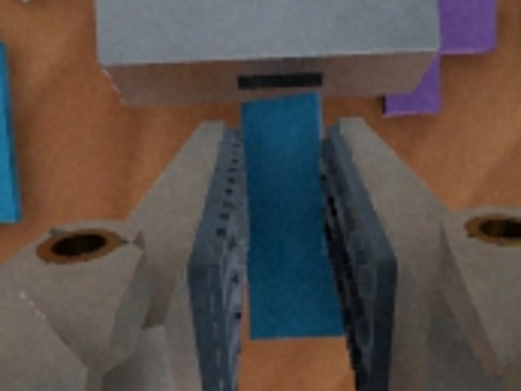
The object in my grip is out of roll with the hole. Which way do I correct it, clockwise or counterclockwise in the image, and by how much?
Clockwise, by 17.5°.
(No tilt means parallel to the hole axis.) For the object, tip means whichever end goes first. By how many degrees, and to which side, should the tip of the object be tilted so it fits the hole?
1.6° to the left
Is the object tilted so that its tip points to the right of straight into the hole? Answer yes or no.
yes
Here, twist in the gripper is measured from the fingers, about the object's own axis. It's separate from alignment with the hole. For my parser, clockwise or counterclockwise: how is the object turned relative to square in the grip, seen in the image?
counterclockwise
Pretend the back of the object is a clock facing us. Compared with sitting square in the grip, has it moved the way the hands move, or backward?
It has moved backward, 15.8°.
